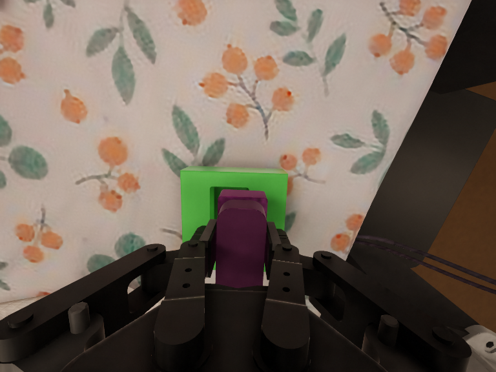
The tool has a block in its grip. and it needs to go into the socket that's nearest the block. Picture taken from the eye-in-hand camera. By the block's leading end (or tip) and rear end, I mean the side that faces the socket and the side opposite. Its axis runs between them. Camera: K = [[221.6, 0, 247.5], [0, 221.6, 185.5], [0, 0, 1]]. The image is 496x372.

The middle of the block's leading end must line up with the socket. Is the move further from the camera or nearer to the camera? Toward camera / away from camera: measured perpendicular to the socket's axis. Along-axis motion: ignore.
further
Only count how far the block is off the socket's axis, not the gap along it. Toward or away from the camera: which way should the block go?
Away from the camera
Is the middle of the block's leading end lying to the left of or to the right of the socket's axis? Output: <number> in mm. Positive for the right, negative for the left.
10.9
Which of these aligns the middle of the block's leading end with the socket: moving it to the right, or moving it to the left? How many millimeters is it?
left, 10.9 mm
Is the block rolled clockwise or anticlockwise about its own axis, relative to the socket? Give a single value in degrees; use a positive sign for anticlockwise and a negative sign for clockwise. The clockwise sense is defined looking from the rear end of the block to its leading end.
-0.9
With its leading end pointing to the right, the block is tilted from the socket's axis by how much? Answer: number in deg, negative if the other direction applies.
-1.1
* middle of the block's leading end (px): (241, 231)
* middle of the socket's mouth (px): (228, 223)
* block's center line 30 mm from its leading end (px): (240, 251)
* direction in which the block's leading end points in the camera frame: [-0.01, -0.21, 0.98]
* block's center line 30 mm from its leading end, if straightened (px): (239, 251)
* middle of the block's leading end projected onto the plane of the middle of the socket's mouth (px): (242, 219)
